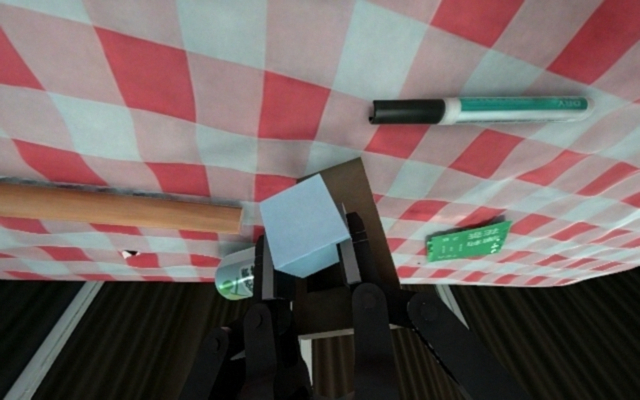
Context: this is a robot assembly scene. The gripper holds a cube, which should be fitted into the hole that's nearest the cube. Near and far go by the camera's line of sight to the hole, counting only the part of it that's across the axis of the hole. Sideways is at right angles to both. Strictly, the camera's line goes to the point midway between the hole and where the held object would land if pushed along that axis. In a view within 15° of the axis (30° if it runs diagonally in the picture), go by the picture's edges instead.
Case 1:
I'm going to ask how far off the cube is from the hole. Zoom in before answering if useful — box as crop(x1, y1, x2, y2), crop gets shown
crop(270, 170, 440, 340)
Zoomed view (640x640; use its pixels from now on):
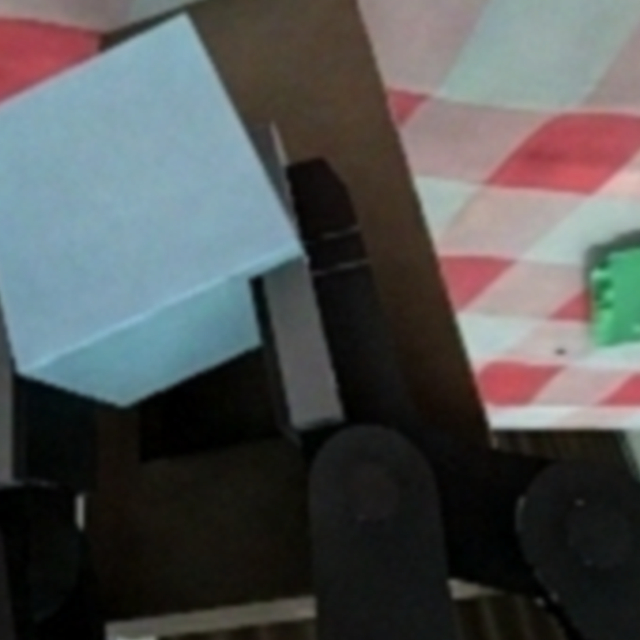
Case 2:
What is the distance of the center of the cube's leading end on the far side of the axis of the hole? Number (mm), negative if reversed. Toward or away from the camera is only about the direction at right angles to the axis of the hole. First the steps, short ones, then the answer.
Leading end at [185, 256], hole at [246, 313]
Gap along the axis ≈ 8.5 mm
Pushed straight in, it lands at [204, 279]
Its miss has a component of 53.0 px away from the camera
Scale that way ≈ 5.19 px/mm
Offset = 53.0 / 5.19 = 10.2 mm
So: 10.2
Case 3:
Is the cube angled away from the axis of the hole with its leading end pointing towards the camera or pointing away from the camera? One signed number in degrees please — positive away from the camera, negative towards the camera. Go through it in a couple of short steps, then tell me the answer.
If it were straight, the cube would be seen about 37° from end-on
It's seen about 23° from end-on
Its tail end leans 37 - 23 = 14° towards the camera, so its leading end points away from the camera
So: 14
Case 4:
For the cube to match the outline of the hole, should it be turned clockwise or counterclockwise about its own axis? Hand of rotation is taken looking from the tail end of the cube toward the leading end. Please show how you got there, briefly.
Across its leading end, its midline runs from [89, 301] to [282, 210]
Matched to the hole, that would run from [85, 277] to [290, 234]
So it's rolled about 14° counterclockwise
So: Clockwise
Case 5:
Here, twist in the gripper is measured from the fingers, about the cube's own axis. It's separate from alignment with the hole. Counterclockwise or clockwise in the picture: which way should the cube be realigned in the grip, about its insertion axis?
clockwise
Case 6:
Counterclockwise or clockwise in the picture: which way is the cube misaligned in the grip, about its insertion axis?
counterclockwise
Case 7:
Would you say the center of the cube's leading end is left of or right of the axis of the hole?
Left
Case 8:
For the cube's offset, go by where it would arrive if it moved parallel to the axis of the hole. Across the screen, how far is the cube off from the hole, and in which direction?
1.8 mm to the left
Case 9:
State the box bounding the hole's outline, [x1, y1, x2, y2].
[135, 181, 394, 465]
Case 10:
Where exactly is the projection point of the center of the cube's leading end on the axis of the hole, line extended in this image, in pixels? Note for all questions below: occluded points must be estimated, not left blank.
[228, 290]
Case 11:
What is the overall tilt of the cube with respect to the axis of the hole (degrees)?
14°
